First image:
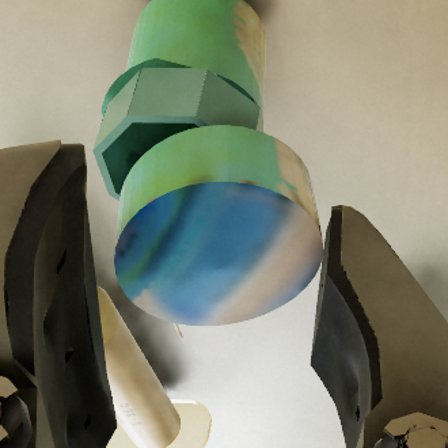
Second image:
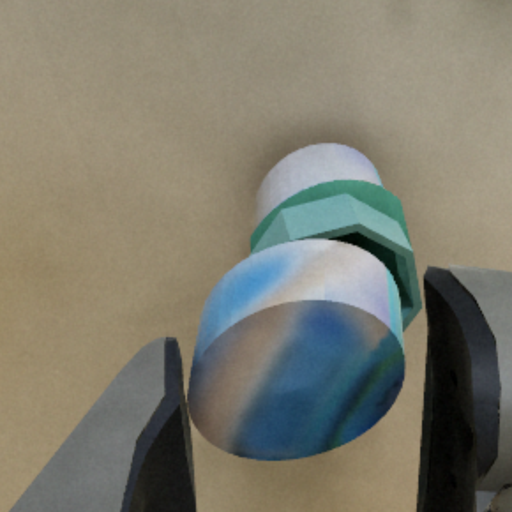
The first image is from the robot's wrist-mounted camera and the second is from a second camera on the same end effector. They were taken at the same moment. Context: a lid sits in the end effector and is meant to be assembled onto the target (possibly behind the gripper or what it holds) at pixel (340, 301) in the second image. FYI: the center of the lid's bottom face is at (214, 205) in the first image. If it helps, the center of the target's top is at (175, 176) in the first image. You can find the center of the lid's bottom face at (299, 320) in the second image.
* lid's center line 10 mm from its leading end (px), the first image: (213, 249)
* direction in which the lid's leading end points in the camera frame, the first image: [0.04, -0.76, 0.64]
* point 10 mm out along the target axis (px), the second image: (352, 335)
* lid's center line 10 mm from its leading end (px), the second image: (300, 366)
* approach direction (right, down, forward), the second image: [-0.25, -0.42, 0.87]
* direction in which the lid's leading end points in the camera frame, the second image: [-0.11, -0.58, 0.81]
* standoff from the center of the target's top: 5 mm
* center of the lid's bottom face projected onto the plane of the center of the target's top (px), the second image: (295, 304)
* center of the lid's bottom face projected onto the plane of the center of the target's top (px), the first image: (219, 183)

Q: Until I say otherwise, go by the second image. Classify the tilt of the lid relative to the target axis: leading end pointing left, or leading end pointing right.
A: right

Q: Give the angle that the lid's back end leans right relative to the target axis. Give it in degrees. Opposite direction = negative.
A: -10

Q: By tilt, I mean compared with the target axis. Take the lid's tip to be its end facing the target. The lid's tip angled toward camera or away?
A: toward

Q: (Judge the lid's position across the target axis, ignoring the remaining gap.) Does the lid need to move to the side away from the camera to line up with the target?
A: Yes

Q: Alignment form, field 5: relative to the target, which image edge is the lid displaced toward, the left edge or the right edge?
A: Left edge

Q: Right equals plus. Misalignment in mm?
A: -7 mm
